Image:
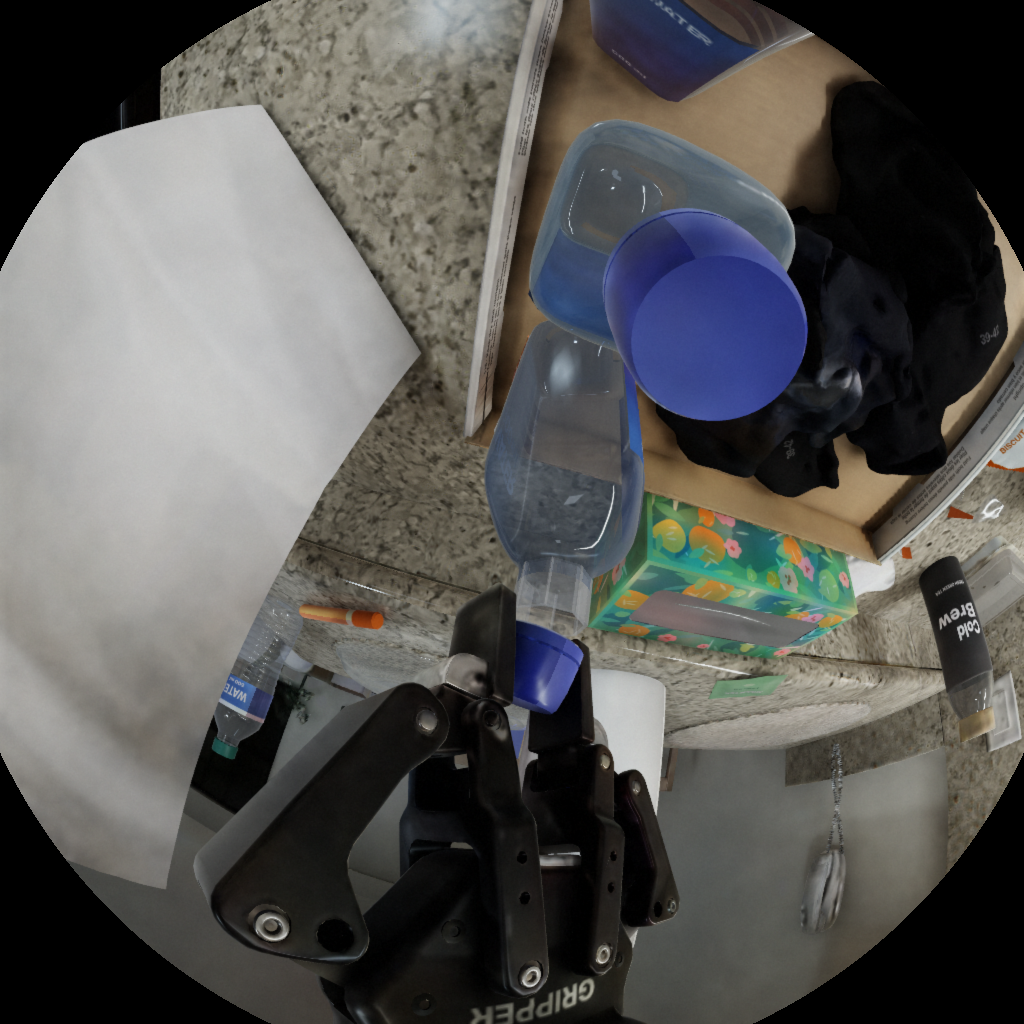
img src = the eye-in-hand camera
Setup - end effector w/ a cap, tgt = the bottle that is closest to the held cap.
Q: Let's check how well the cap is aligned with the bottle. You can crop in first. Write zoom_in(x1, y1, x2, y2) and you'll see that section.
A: zoom_in(430, 550, 600, 720)
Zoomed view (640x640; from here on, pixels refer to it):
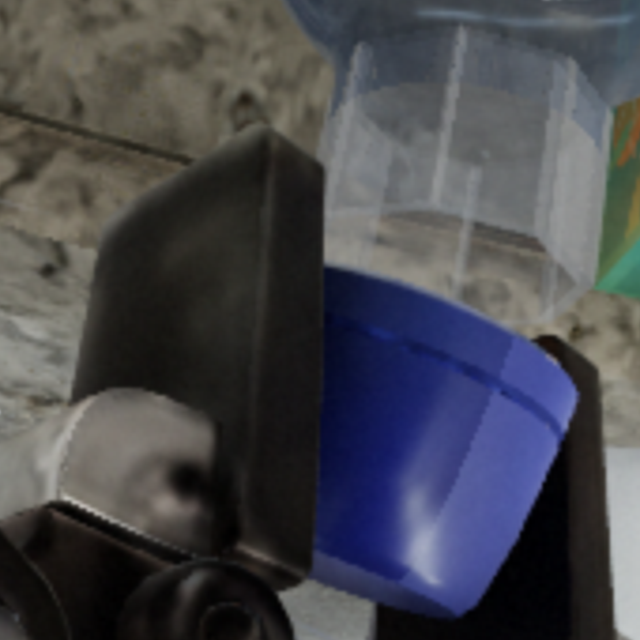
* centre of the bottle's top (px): (443, 270)

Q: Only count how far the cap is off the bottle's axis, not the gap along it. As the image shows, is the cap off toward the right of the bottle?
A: No
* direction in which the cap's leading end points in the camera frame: [0.37, -0.78, 0.52]
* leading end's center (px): (403, 333)
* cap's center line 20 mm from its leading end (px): (317, 549)

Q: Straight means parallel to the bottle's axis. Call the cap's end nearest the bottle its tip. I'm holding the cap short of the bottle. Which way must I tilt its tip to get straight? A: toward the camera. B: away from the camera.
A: B

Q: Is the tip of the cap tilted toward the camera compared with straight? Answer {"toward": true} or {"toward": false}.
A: {"toward": true}

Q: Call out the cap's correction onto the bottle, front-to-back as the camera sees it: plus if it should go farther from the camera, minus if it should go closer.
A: -1.4 mm
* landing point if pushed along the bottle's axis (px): (414, 272)
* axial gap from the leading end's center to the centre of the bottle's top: 5.8 mm

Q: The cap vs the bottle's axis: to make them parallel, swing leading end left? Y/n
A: yes

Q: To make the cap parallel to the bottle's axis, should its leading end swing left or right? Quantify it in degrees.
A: left, 10 degrees
